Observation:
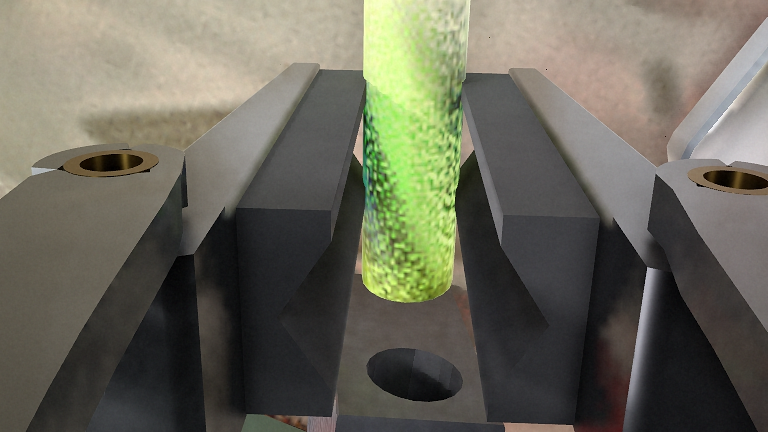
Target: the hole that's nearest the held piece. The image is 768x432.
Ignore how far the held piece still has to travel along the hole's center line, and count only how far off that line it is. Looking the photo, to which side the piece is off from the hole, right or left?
Left
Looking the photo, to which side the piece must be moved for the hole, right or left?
Right
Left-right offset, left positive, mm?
4 mm
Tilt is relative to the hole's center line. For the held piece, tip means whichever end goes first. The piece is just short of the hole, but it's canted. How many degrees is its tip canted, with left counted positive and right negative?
-7°
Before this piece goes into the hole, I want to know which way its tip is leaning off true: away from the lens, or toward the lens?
Away from the lens
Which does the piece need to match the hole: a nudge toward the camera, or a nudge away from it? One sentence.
It needs a nudge away from the camera.
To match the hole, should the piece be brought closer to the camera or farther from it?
Farther
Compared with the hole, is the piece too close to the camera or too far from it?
Too close
